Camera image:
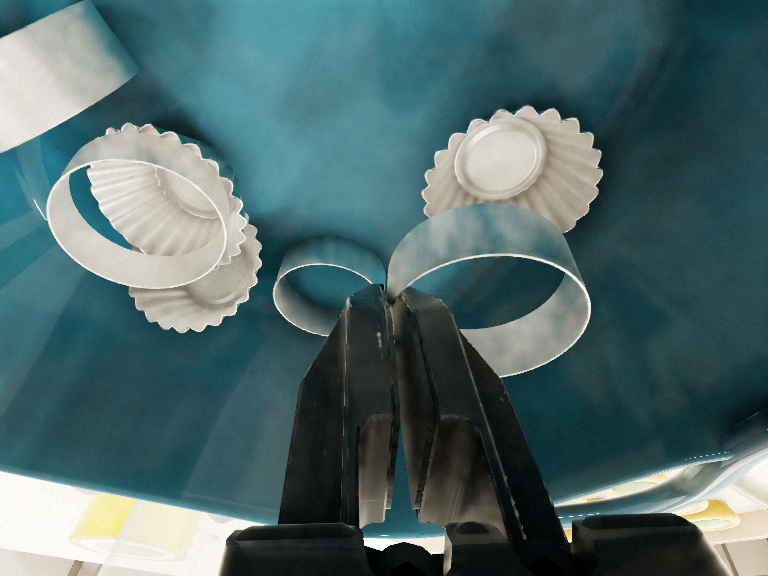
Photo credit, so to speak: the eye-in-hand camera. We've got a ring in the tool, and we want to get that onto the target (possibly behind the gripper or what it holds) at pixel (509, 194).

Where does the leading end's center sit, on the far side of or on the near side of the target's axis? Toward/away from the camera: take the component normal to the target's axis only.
far side
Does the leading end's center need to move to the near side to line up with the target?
yes
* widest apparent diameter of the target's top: 187 px
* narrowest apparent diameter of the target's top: 144 px
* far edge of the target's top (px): (518, 256)
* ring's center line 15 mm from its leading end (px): (483, 320)
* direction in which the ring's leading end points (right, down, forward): [0.04, -0.73, 0.69]
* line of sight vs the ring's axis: 45.7 deg
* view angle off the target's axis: 35.8 deg
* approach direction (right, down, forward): [0.06, -0.73, 0.68]
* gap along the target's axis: 31 mm
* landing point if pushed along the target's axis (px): (466, 207)
